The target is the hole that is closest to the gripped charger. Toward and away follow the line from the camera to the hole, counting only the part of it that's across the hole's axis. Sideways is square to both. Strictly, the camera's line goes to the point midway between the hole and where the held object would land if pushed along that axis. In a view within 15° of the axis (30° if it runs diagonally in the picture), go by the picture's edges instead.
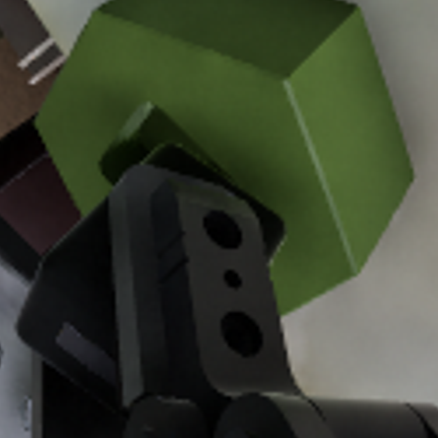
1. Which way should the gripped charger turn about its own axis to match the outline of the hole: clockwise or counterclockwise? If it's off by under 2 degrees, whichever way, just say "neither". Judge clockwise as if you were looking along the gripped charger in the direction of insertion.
clockwise
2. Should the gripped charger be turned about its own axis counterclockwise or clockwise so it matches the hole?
clockwise
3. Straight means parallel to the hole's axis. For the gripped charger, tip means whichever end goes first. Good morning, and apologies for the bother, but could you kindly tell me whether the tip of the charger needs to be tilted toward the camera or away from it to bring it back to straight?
Toward
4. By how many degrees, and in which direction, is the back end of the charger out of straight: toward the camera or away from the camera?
10°, toward the camera
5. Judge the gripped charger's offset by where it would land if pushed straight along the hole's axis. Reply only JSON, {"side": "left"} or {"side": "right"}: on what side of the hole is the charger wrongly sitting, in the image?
{"side": "right"}
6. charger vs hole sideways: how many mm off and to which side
7.7 mm, right
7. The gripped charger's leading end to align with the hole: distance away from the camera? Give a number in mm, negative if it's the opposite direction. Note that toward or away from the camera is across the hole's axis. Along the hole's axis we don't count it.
8.5
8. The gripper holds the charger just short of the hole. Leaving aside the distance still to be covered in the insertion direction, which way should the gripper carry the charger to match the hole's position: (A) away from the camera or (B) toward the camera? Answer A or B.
A
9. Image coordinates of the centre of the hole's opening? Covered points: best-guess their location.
(176, 191)
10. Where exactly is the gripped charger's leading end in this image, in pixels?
(206, 215)
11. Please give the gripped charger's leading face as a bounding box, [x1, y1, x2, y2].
[129, 133, 294, 289]
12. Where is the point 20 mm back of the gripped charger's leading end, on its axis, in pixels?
(159, 275)
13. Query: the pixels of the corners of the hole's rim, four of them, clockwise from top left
(147, 94), (273, 220), (201, 275), (93, 166)
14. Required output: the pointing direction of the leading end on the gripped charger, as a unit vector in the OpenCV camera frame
[0.46, -0.42, 0.78]
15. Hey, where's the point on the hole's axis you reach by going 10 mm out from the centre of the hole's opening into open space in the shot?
(148, 219)
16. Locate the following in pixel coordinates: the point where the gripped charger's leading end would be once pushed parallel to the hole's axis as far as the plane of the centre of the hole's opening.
(222, 199)
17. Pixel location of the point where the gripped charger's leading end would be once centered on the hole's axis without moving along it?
(160, 207)
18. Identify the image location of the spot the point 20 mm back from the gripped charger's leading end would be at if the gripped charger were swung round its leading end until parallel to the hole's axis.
(146, 279)
